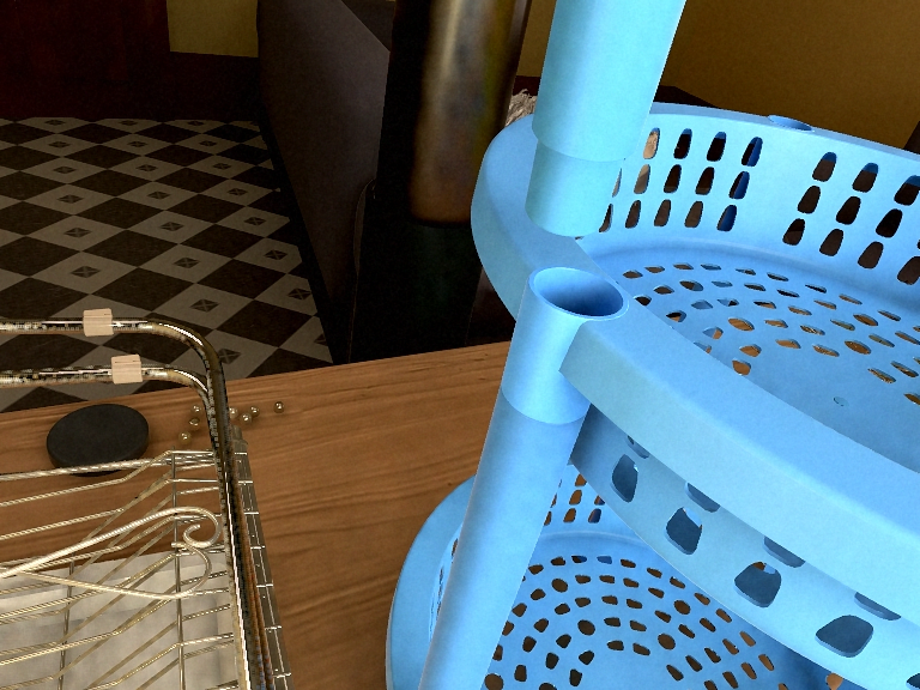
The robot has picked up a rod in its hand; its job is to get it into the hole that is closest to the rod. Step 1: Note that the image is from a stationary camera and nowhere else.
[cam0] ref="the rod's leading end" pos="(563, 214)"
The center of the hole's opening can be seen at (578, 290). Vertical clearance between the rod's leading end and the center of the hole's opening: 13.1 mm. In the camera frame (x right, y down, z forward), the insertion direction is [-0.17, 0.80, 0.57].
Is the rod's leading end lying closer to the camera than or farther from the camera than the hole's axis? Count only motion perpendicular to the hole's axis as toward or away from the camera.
farther
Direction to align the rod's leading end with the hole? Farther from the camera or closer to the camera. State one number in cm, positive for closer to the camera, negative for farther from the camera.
0.67
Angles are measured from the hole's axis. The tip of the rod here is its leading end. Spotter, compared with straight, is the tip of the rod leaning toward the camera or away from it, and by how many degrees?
Away from the camera, 9°
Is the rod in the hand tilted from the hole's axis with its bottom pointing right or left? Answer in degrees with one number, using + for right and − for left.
1
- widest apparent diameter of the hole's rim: 90 px
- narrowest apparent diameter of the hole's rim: 42 px
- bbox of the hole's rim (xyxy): [534, 268, 621, 315]
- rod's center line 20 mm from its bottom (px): (586, 127)
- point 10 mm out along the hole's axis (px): (591, 250)
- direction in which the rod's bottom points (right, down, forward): [-0.12, 0.72, 0.68]
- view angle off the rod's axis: 60°
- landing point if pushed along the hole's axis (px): (548, 267)
